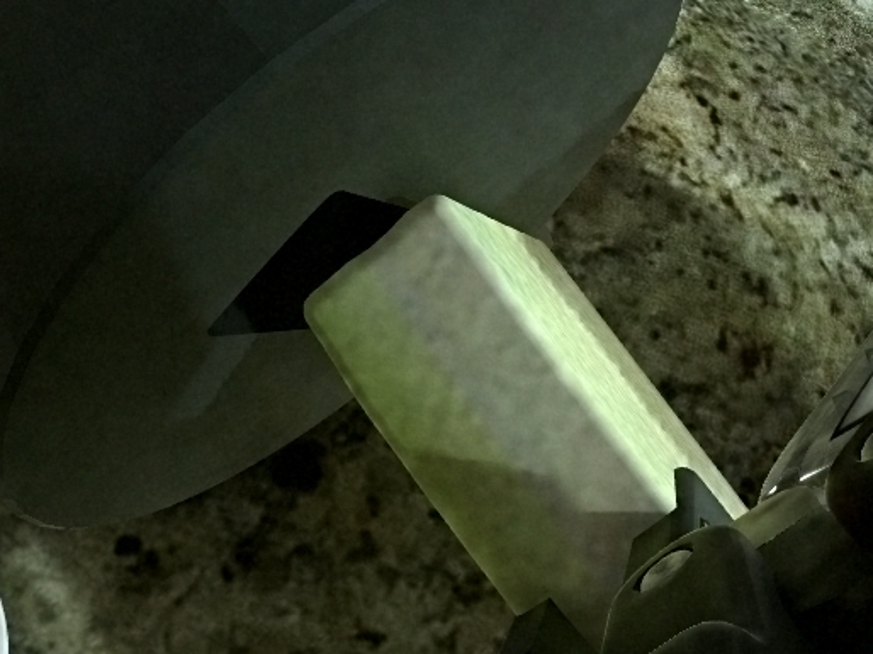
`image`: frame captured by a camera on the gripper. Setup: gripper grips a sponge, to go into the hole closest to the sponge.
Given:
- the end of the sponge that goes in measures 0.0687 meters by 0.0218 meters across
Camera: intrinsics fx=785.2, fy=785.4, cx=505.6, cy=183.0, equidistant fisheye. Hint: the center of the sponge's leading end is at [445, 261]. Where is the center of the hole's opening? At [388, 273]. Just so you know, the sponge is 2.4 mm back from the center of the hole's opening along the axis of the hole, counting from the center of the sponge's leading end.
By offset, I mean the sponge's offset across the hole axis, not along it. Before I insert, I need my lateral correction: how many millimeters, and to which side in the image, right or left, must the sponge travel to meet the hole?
7.4 mm, left
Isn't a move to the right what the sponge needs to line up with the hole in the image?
No
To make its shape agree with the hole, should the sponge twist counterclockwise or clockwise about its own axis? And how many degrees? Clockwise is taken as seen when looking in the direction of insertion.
Counterclockwise, 1.6°
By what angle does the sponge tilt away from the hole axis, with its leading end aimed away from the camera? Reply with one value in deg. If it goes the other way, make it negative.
-1.0
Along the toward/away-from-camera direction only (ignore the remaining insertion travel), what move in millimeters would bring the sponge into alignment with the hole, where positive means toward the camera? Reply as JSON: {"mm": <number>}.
{"mm": 7.5}
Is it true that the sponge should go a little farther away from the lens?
No
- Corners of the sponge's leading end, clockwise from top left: [289, 300], [431, 184], [539, 236], [453, 303]
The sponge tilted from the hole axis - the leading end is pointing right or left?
Right
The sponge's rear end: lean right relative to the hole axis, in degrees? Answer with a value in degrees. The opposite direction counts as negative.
-6.4
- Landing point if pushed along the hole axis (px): [435, 249]
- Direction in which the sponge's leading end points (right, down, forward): [-0.59, -0.77, 0.25]
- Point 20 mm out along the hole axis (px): [482, 378]
